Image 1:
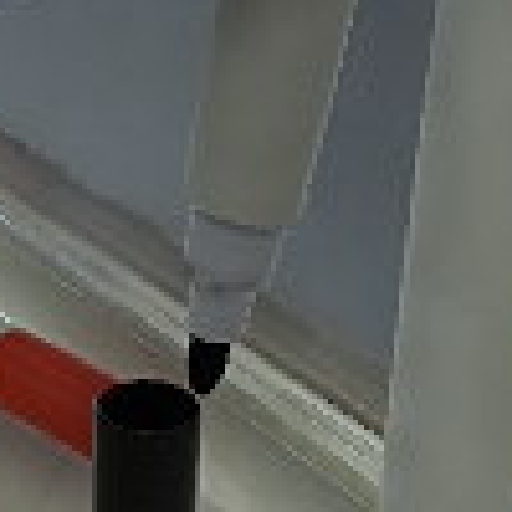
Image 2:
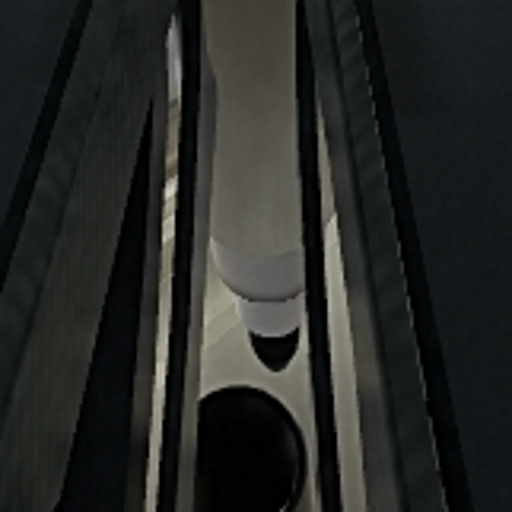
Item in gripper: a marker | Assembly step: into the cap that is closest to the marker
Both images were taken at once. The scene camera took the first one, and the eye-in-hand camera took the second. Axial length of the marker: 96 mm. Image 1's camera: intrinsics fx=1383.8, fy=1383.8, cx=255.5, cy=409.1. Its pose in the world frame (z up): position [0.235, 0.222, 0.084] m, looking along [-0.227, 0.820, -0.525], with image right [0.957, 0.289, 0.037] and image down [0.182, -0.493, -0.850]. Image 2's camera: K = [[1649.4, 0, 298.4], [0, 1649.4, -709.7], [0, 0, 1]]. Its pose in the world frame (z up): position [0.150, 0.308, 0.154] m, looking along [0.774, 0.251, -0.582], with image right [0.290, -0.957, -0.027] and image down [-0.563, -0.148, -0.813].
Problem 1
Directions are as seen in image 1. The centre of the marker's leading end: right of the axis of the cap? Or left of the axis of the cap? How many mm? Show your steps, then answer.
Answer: Bottom at (199, 394), cap at (146, 405)
Gap along the axis ≈ 3.3 mm
Pushed straight in, it lands at (199, 423)
Its miss has a component of 52.5 px right
Scale that way ≈ 10.32 px/mm
Offset = 52.5 / 10.32 = 5.1 mm
Final answer: Right, 5.1 mm
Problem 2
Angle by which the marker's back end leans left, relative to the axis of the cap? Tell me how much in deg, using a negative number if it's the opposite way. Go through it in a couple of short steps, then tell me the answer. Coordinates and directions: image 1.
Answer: Bottom at (199, 394)
30 mm back along its center line: (265, 93)
If it were straight, that would be at (205, 87)
The difference has a component of 60.1 px right
At about 11.93 px/mm, that's 60.1 / 11.93 = 5.0 mm
Its back end leans asin(5.0 / 30) = 10° that way, so its bottom points left
Final answer: -10
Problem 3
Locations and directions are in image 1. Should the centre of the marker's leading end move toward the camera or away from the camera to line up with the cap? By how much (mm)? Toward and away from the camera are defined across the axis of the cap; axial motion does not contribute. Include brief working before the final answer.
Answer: Image 1: bottom at (199, 394), cap at (146, 405)
Image 2: bottom at (276, 363), cap at (235, 461)
Let g be the gap along the axis, d the offset away from image 1's camera, and s the offset to the right in image 1
s ≈ 5.1 mm
In image 1 it looks 1.0 mm out along the axis: 0.85 g + 0.52 d - 0.01 s = 1.0
In image 2 it looks 3.9 mm across the axis (right is positive): -0.99 d + 0.13 s = 3.9
Solving: g = 3.2 mm, d = -3.3 mm
Final answer: Away, 3.3 mm
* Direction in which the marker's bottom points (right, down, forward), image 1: [-0.20, 0.84, 0.51]
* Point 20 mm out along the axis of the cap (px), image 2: (220, 342)
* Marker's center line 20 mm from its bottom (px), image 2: (266, 187)
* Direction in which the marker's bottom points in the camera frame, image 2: [0.03, 0.90, 0.44]
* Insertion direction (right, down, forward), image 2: [0.03, 0.81, 0.58]
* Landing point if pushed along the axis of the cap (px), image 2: (278, 381)
